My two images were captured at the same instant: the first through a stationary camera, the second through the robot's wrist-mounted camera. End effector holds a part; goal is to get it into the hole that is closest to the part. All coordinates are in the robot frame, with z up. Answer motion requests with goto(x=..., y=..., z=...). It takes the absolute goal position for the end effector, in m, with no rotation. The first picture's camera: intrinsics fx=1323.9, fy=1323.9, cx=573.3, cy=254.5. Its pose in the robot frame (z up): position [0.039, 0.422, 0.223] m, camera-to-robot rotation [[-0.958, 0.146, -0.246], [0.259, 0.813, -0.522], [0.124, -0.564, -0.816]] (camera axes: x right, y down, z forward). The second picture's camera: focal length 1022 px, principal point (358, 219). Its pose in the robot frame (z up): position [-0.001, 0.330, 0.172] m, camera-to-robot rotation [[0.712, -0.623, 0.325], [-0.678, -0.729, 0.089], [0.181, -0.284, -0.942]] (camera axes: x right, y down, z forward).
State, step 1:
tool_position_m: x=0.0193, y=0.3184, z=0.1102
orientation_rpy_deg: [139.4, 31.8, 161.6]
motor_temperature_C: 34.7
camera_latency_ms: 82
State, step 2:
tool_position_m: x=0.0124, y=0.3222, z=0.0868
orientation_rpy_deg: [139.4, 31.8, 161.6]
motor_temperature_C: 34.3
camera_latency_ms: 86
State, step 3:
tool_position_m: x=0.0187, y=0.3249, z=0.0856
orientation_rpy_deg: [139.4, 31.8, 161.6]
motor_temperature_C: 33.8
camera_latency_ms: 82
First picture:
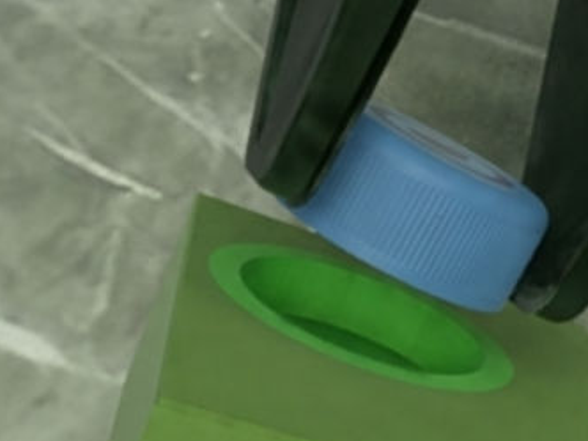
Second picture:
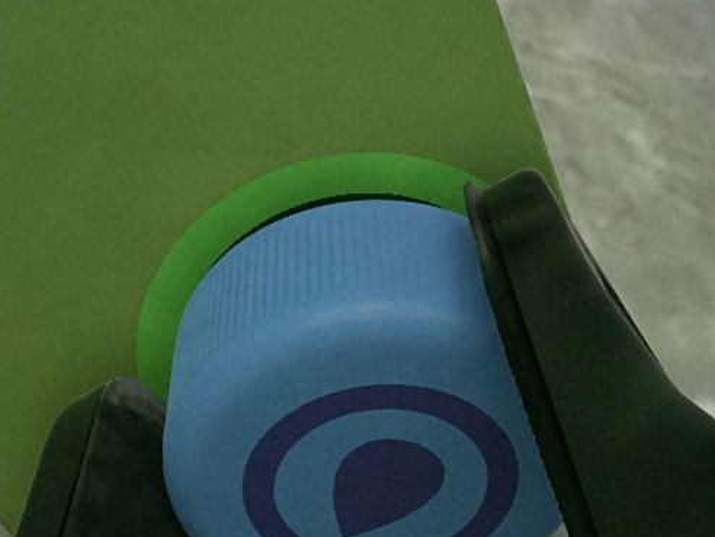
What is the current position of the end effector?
x=0.0187, y=0.3249, z=0.0856
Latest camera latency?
82 ms
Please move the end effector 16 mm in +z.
goto(x=0.0187, y=0.3249, z=0.1016)
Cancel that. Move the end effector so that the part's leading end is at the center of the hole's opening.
goto(x=0.0218, y=0.3268, z=0.0730)
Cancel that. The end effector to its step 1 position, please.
goto(x=0.0193, y=0.3184, z=0.1102)
